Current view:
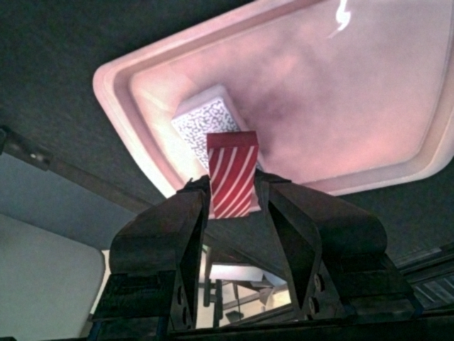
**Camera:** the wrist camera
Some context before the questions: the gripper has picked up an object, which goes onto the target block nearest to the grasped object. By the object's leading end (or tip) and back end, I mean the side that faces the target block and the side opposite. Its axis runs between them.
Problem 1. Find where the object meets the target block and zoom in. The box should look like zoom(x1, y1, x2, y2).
zoom(120, 40, 350, 270)
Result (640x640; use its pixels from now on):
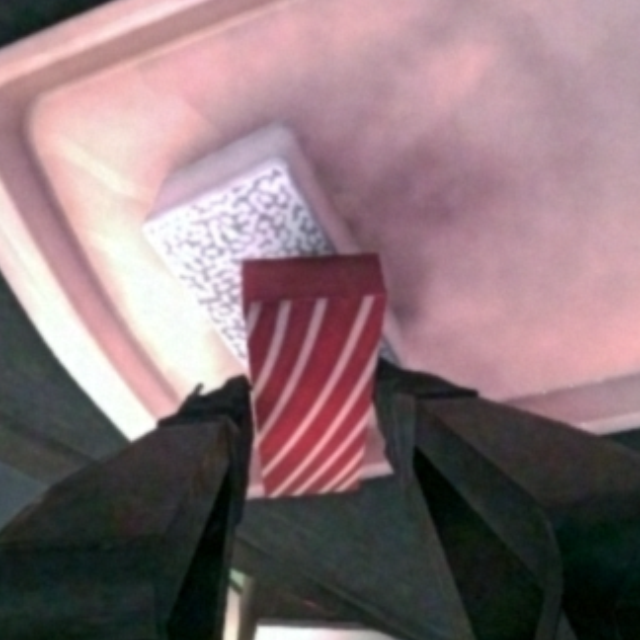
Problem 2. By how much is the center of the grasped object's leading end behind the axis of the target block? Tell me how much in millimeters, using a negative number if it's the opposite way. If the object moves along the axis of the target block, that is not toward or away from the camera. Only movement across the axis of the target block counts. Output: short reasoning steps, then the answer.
Leading end at (309, 375), target block at (286, 318)
Gap along the axis ≈ 15.1 mm
Pushed straight on, it lands at (310, 333)
Its miss has a component of 13.6 px away from the viewer
Scale that way ≈ 3.27 px/mm
Offset = 13.6 / 3.27 = 4.2 mm
Answer: 4.2
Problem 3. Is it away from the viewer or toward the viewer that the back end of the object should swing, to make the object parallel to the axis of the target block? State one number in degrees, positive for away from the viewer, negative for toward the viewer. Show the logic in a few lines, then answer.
If it were straight, the object would be seen about 42° from end-on
It's seen about 55° from end-on
Its back end leans 55 - 42 = 13° away from the viewer, so its leading end points toward the viewer
Answer: -13
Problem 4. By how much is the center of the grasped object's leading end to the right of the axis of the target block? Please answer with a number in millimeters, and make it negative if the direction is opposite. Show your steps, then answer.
Leading end at (309, 375), target block at (286, 318)
Gap along the axis ≈ 15.1 mm
Pushed straight on, it lands at (310, 333)
Its miss has a component of 25.1 px to the right
Scale that way ≈ 4.15 px/mm
Offset = 25.1 / 4.15 = 6.0 mm
Answer: 6.0
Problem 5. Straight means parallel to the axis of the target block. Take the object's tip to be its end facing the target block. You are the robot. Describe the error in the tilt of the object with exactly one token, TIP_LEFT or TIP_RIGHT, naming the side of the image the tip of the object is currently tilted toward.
TIP_LEFT
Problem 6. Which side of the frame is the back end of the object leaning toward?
Right
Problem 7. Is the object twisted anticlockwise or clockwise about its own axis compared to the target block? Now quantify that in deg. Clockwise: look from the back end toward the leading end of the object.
clockwise, 27°
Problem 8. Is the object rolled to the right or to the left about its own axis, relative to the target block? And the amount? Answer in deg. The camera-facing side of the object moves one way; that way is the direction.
right, 27°
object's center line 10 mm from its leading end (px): (312, 412)
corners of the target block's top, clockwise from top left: (132, 230), (281, 156), (414, 391), (289, 433)
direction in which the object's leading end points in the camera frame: [-0.06, -0.81, 0.59]
